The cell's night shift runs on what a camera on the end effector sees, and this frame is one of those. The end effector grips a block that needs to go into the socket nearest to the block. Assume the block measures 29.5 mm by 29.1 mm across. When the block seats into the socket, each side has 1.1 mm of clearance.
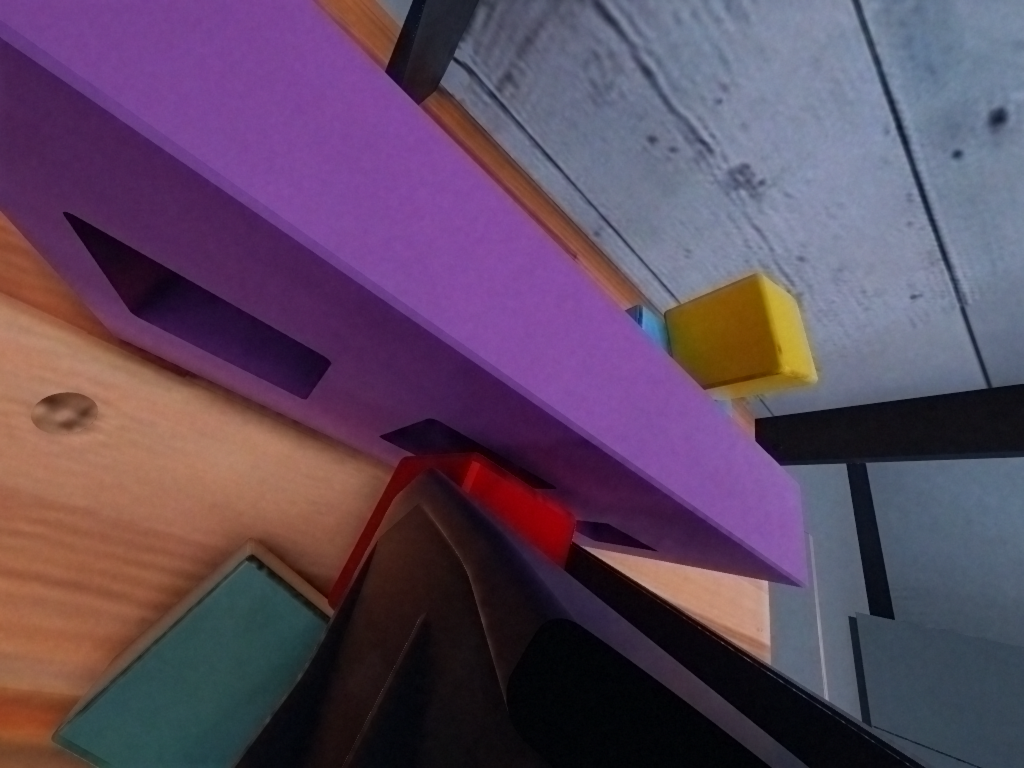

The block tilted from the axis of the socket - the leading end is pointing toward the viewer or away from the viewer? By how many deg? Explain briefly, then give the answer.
Leading end at (486, 483)
10 mm back along its center line: (468, 530)
If it were straight, that would be at (469, 531)
The difference has a component of 0.1 px toward the viewer
At about 0.46 px/mm, that's 0.1 / 0.46 = 0.2 mm
Its rear end leans asin(0.2 / 10) = 1° that way, so its leading end points away from the viewer
Answer: 1° away
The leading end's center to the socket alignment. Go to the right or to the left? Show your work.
Leading end at (486, 483), socket at (462, 460)
Gap along the axis ≈ 3.1 mm
Pushed straight in, it lands at (491, 469)
Its miss has a component of 30.7 px to the right
Scale that way ≈ 4.52 px/mm
Offset = 30.7 / 4.52 = 6.8 mm
Answer: Left
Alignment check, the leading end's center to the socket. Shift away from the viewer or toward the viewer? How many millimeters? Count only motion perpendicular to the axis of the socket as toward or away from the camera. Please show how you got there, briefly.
Leading end at (486, 483), socket at (462, 460)
Gap along the axis ≈ 3.1 mm
Pushed straight in, it lands at (491, 469)
Its miss has a component of 2.1 px toward the viewer
Scale that way ≈ 1.11 px/mm
Offset = 2.1 / 1.11 = 1.9 mm
Answer: 1.9 mm away
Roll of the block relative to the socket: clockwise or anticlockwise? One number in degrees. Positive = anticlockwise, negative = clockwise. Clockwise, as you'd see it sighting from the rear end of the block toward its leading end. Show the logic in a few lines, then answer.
Across its leading end, its midline runs from (433, 451) to (530, 509)
Matched to the socket, that would run from (430, 452) to (534, 510)
So it's rolled about 5° clockwise
Answer: -5
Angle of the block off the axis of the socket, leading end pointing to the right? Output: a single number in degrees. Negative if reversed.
1
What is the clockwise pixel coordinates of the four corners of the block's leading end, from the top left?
(401, 454), (477, 448), (581, 515), (492, 505)
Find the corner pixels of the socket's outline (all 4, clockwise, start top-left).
(377, 436), (432, 417), (559, 489), (480, 487)
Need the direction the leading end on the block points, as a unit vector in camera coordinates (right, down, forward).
[0.32, -0.81, 0.49]
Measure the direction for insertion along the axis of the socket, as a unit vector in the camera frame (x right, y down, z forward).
[0.31, -0.83, 0.47]
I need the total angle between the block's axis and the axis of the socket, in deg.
2
